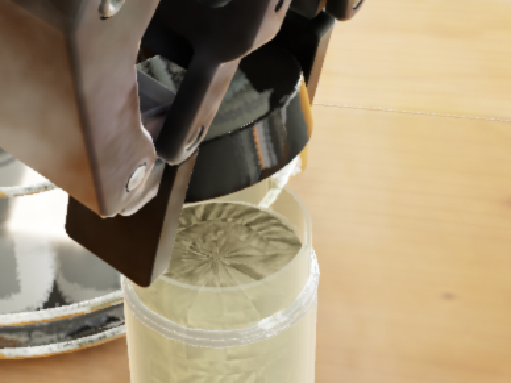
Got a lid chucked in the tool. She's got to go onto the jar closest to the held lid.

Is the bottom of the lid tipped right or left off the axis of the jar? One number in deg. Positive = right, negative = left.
+12
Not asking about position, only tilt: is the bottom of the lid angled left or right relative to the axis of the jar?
Right
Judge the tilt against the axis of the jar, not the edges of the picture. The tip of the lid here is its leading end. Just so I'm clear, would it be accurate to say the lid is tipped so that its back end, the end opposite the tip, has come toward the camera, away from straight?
No
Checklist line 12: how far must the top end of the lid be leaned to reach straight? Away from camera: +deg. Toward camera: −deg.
-9°
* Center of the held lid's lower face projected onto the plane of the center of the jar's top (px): (207, 223)
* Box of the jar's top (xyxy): [124, 166, 312, 291]
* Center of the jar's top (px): (217, 225)
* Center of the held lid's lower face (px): (204, 143)
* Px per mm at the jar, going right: 4.7
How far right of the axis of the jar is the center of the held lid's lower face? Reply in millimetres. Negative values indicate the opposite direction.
-2
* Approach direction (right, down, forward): [0.08, 0.79, 0.60]
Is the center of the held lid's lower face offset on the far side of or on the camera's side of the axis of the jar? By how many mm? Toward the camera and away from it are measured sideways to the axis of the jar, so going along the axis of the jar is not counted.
1 mm to the far side
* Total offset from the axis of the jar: 2 mm
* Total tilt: 15°
